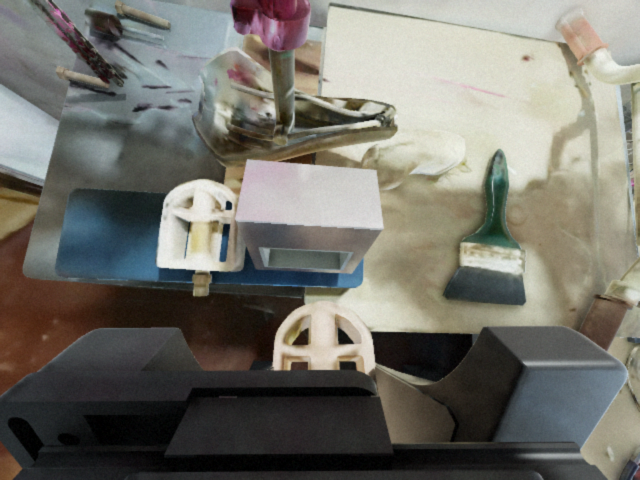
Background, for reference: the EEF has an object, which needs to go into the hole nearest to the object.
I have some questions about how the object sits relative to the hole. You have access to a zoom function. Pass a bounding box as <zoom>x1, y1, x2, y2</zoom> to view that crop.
<zoom>200, 220, 400, 420</zoom>
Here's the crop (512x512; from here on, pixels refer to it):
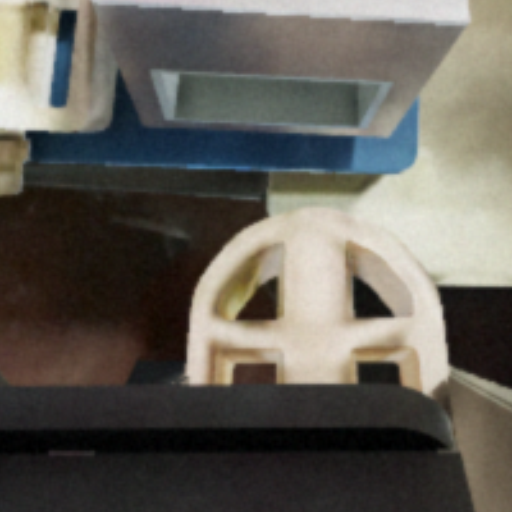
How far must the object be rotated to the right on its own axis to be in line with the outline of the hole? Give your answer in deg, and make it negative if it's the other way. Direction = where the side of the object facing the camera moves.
+6
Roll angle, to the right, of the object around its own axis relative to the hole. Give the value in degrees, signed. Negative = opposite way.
-6
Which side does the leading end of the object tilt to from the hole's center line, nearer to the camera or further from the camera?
Further
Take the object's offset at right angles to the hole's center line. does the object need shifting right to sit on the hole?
no
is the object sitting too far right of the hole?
yes
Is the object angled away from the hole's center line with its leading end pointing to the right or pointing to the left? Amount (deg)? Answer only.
1 deg left
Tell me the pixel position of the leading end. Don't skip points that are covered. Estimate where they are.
[314, 226]
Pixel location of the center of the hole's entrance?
[270, 102]
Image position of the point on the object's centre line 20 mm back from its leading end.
[315, 303]
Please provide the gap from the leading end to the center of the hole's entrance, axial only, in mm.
36
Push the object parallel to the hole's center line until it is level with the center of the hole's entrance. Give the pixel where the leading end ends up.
[314, 103]
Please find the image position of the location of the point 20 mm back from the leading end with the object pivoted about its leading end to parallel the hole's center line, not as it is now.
[313, 304]
